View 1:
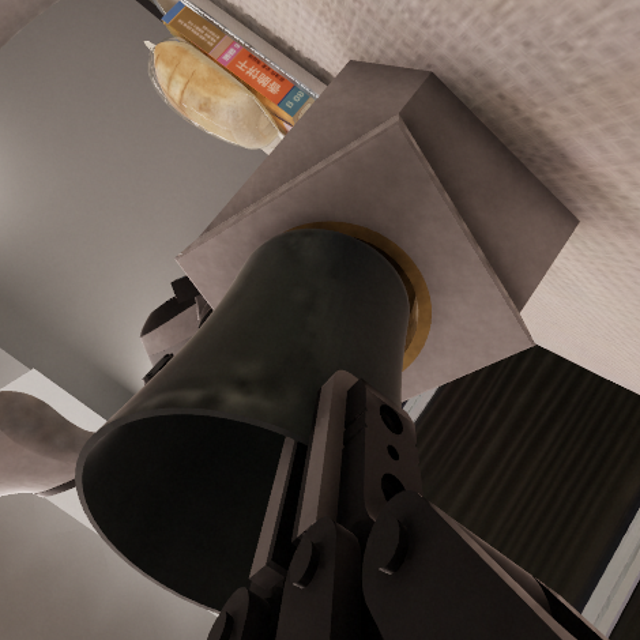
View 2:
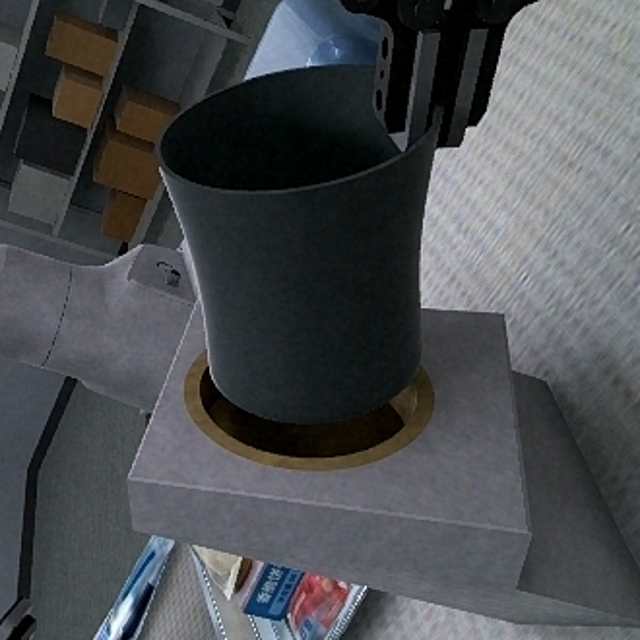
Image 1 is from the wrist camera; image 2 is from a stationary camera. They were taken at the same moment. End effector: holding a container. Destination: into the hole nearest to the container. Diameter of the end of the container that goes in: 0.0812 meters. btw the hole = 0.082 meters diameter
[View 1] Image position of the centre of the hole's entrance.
(334, 311)
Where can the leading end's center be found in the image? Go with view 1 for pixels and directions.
(322, 302)
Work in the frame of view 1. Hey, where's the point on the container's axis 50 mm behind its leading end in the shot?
(293, 392)
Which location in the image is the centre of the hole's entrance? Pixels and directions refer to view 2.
(305, 386)
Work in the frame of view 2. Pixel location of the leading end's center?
(312, 355)
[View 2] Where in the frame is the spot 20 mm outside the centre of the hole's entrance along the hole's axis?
(307, 345)
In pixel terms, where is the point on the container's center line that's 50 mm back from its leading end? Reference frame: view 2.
(302, 247)
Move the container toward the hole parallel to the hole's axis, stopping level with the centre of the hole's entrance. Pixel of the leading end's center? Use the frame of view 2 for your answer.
(311, 371)
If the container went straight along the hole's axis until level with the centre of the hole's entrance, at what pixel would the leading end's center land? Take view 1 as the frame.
(325, 293)
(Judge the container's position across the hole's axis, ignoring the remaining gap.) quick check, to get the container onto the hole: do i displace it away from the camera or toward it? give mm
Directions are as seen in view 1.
away from the camera, 8.2 mm
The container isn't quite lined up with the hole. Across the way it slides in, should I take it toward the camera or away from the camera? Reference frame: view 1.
away
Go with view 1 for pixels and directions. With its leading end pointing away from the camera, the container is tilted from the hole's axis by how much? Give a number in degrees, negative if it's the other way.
-8
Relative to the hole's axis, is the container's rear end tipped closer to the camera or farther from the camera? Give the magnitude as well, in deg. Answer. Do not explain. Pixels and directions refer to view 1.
Farther, 8°
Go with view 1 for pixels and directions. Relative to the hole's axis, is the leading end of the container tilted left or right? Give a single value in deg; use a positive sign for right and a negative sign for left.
+1
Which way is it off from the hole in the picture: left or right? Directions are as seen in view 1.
Left
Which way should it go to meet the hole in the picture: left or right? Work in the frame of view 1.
Right
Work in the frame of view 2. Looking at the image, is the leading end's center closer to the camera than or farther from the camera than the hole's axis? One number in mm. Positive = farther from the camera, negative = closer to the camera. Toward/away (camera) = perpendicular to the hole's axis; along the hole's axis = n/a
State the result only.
+10.3
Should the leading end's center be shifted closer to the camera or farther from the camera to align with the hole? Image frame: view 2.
Closer
